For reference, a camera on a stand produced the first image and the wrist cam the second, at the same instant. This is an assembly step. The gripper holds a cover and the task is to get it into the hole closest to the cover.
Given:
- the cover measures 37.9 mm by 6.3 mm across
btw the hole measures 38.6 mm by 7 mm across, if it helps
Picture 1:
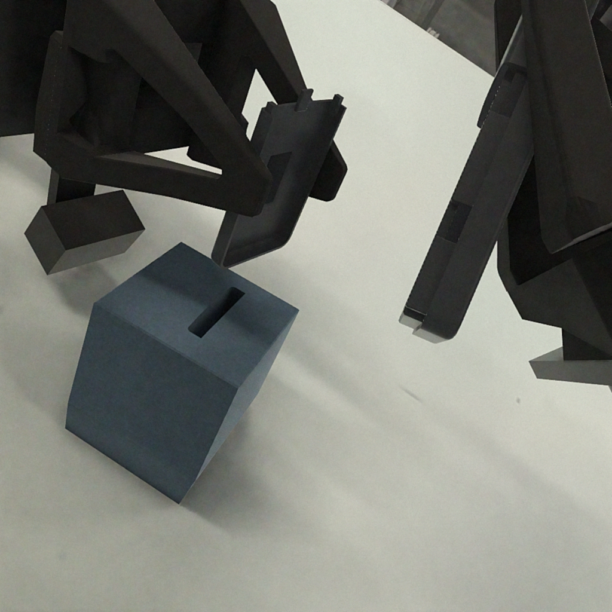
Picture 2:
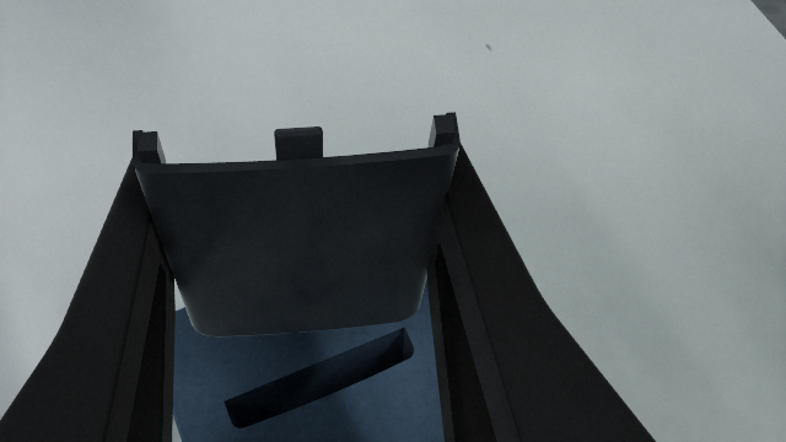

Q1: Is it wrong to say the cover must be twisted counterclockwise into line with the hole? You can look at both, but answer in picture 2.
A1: No
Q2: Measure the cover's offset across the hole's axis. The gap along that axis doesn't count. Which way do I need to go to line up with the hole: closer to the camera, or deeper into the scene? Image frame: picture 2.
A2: Closer to the camera.
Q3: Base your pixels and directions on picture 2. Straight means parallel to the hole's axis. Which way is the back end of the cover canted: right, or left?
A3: It's canted right.
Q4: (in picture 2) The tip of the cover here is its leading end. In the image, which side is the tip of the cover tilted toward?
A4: Left
